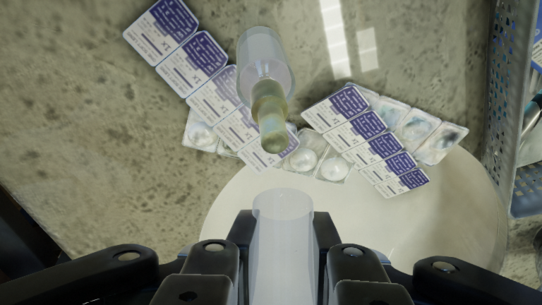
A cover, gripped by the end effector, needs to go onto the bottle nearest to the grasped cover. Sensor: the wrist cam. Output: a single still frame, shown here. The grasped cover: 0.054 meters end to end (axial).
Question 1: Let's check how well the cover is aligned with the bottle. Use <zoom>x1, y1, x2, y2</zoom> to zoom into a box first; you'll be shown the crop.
<zoom>130, 65, 370, 305</zoom>
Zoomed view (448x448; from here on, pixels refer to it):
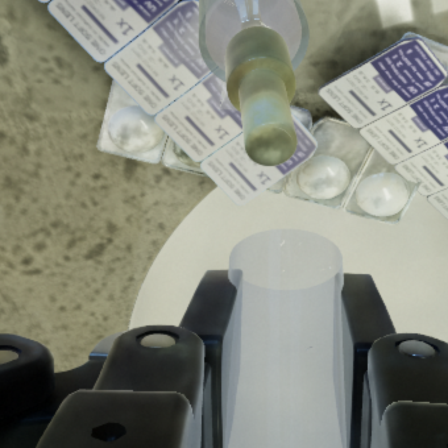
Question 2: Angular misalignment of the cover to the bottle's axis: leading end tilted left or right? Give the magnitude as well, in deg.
Right, 7°
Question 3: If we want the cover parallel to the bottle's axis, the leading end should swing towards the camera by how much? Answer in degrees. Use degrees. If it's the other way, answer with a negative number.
-14
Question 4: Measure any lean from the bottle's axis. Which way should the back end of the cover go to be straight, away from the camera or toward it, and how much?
Toward the camera, 14 degrees.
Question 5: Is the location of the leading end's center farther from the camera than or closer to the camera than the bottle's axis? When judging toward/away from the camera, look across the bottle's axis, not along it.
Farther
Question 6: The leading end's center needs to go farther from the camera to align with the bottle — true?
No
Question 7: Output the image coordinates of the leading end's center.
(285, 261)
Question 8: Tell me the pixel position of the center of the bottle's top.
(271, 146)
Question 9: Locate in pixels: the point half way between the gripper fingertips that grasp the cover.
(286, 322)
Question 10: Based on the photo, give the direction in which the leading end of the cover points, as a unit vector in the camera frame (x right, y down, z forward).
[0.03, -0.75, 0.66]
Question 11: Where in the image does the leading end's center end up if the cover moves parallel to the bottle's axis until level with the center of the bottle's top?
(271, 165)
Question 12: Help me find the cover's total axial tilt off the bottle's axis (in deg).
16°
